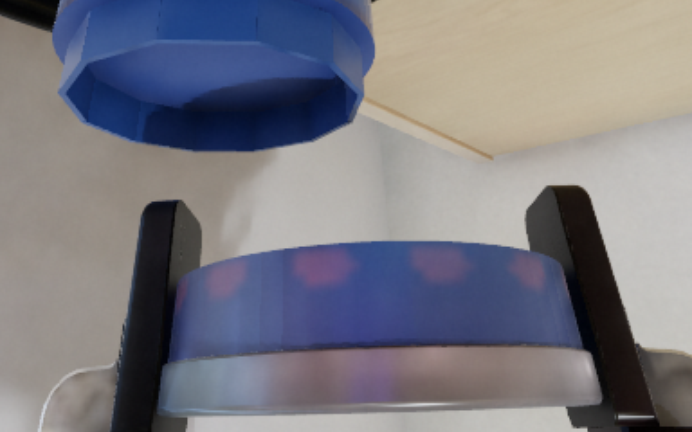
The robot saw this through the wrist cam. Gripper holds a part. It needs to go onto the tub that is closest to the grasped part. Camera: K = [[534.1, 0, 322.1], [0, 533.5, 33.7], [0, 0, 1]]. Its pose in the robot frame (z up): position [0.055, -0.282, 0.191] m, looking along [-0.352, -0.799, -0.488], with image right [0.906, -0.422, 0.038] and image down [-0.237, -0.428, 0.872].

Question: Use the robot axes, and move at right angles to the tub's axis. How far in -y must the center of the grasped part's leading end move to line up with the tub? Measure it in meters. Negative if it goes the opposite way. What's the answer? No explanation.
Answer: -0.0155
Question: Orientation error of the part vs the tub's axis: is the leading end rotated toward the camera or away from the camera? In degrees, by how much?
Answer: away, 5°
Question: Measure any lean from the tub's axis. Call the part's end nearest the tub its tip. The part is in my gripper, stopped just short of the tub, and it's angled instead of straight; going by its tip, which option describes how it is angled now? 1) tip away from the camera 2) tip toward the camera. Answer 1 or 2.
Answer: 1
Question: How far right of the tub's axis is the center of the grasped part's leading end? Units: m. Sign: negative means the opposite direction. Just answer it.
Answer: +0.0311
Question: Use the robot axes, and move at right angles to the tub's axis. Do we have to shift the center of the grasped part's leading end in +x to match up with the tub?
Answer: no
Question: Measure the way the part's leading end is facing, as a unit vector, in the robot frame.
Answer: [-0.03, -0.09, -1.00]
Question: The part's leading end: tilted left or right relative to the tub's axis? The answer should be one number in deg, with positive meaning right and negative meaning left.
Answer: +1
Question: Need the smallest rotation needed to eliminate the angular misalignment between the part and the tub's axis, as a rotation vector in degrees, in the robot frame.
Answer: [5, -2, 0]
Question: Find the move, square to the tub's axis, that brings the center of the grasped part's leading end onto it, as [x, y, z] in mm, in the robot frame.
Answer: [-27.0, 15.5, 0.0]
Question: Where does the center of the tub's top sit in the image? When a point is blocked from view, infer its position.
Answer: [218, 110]
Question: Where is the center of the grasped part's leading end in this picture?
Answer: [366, 286]
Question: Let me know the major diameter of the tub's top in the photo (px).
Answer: 301 px
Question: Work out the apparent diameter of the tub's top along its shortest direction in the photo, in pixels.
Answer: 110 px
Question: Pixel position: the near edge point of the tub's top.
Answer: [196, 40]
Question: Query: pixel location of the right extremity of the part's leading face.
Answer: [546, 283]
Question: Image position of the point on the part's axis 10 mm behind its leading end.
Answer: [370, 344]
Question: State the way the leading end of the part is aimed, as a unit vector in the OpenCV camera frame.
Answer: [-0.02, -0.82, 0.57]
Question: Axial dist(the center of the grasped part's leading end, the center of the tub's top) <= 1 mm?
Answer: no
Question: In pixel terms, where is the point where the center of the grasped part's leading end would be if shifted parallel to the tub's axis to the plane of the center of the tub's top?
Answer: [354, 109]
